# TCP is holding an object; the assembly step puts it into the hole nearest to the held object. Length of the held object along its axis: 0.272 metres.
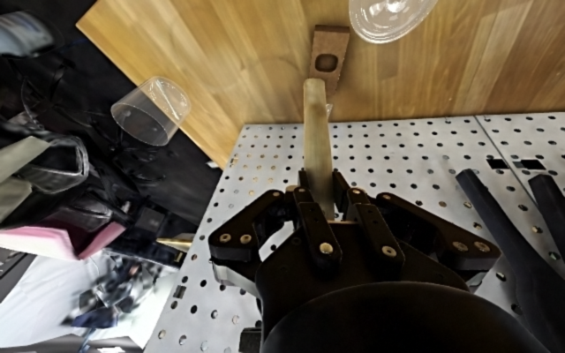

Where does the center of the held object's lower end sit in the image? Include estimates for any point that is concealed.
(313, 84)

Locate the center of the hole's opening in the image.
(326, 63)

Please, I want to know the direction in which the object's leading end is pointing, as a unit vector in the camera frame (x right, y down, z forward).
[0.05, -0.89, 0.46]

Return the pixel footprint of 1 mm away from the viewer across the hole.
0.8

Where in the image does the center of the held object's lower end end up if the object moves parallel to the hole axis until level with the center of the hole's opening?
(315, 73)

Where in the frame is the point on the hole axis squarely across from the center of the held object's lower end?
(325, 74)

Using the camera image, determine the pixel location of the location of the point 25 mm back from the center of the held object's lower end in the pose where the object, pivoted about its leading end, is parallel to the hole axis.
(312, 94)

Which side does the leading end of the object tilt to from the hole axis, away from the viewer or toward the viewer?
toward

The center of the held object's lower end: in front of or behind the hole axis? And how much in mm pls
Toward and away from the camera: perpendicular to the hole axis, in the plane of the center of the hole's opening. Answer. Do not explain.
13.2 mm behind

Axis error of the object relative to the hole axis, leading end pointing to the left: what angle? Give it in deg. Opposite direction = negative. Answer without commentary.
6

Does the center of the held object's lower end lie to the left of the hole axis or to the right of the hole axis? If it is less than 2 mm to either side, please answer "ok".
left

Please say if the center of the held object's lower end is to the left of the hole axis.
yes
